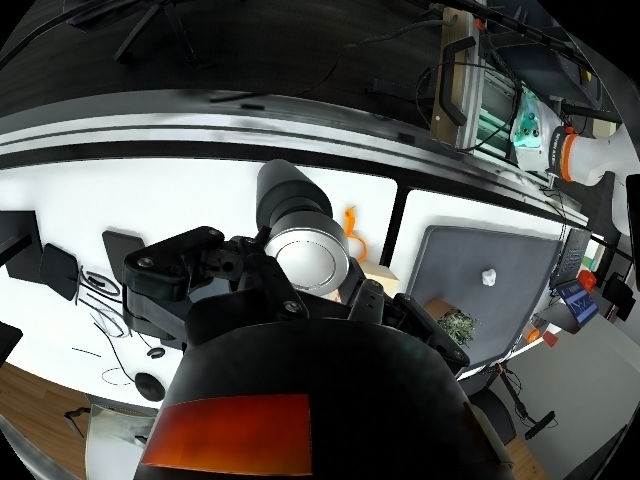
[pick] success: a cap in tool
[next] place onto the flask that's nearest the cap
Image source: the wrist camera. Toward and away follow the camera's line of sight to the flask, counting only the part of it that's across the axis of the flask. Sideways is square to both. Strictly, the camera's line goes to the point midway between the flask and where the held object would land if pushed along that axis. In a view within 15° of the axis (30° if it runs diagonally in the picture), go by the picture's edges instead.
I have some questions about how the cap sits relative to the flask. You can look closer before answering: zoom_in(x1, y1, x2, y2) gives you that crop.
zoom_in(230, 170, 360, 300)
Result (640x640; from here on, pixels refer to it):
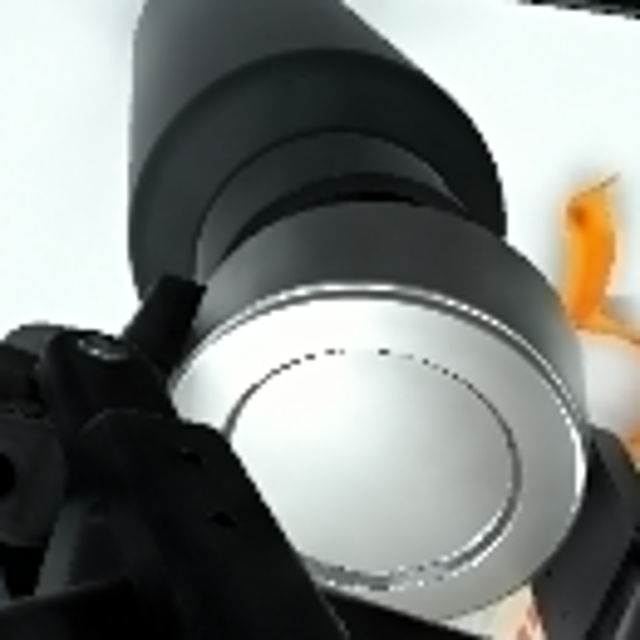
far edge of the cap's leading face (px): (452, 524)
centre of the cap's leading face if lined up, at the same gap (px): (383, 381)
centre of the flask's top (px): (357, 323)

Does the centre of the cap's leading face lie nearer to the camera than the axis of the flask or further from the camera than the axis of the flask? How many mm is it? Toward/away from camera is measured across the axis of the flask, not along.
nearer, 0.3 mm
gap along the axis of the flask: 22.0 mm
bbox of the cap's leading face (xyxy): [186, 198, 584, 531]
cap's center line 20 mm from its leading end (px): (369, 468)

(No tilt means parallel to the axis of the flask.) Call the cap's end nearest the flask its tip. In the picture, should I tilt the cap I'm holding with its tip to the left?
Yes
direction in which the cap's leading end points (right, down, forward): [0.04, -0.54, 0.84]
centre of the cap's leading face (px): (382, 379)
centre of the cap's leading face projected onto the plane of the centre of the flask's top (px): (356, 321)
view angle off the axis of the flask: 24°
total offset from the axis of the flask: 0.3 mm
